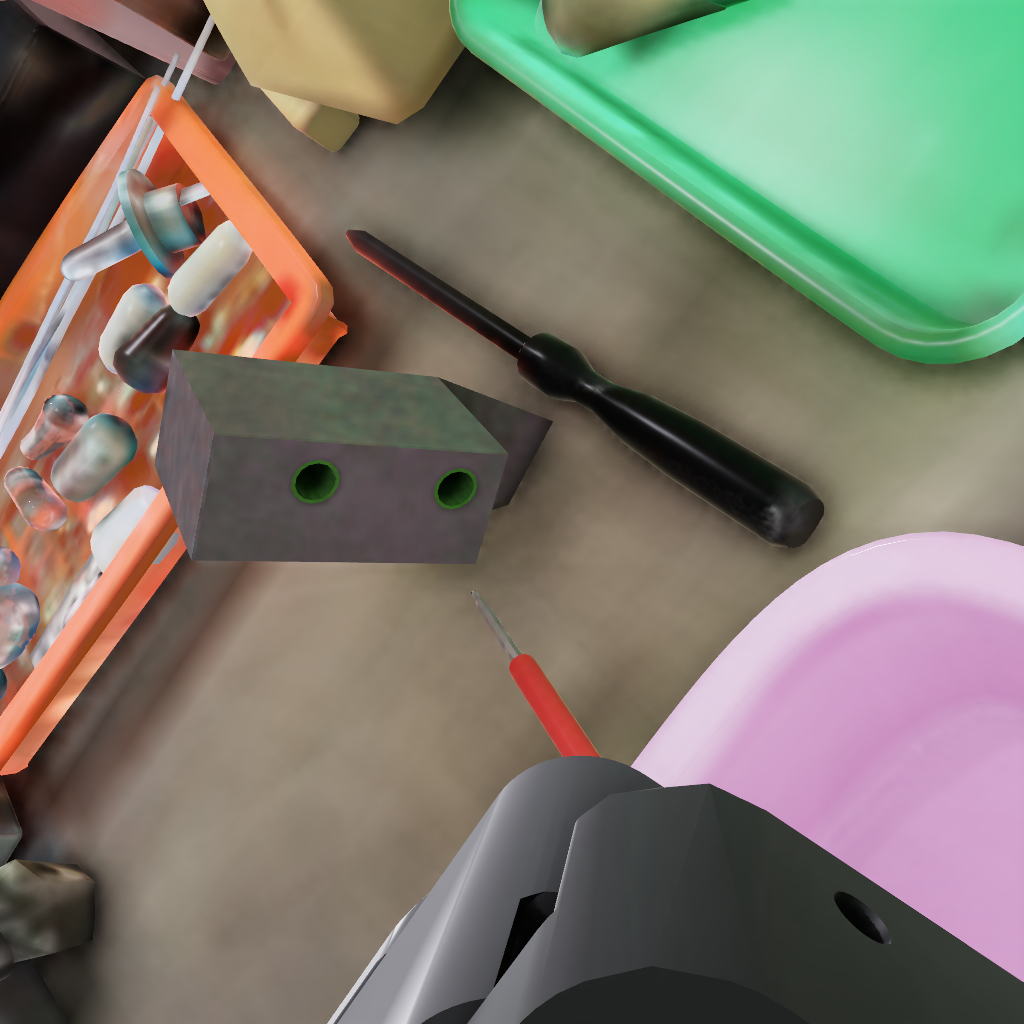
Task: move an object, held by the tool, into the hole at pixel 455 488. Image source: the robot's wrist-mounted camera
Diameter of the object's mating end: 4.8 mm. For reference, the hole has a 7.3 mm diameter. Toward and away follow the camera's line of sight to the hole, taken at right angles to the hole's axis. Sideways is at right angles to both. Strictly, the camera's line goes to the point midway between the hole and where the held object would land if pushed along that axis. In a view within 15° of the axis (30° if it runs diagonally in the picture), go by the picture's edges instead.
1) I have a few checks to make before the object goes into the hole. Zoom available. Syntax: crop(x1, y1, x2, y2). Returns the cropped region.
crop(320, 440, 640, 760)
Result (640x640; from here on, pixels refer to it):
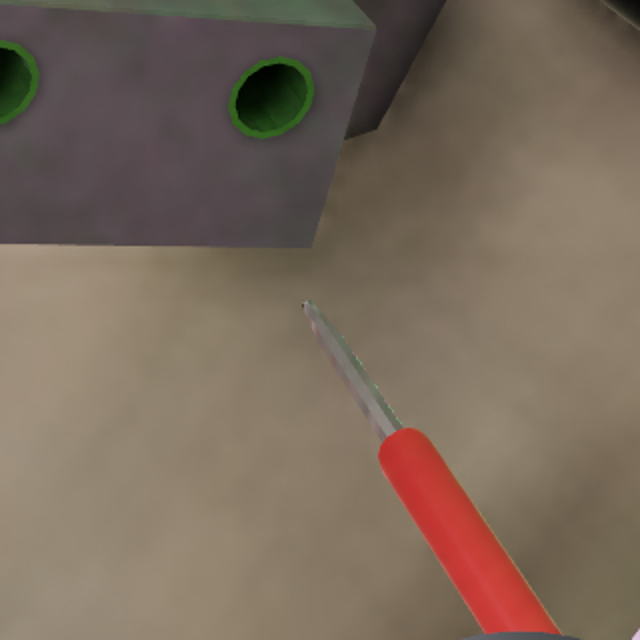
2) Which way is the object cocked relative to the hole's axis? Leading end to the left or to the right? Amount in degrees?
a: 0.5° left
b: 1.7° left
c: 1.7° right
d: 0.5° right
c
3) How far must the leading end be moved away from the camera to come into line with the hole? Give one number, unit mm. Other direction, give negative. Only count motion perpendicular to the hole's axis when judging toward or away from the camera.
-8.3
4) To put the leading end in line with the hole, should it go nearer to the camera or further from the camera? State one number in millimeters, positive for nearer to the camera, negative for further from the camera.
8.3
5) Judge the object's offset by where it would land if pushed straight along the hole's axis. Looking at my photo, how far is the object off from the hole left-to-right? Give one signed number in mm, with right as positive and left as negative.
-8.9 mm
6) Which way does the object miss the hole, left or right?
left
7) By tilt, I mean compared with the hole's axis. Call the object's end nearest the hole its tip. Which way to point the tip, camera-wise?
Toward the camera.
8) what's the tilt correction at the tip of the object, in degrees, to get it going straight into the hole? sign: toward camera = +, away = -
+1.6°
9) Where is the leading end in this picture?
(307, 304)
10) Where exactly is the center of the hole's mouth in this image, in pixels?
(271, 97)
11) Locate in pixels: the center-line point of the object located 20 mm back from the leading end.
(393, 435)
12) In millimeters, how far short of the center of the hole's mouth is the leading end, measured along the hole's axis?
16.8 mm
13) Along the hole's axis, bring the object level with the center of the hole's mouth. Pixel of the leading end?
(238, 209)
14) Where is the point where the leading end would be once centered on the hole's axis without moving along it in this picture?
(344, 188)
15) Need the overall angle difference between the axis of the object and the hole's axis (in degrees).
2.3
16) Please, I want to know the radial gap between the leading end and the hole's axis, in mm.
12.2
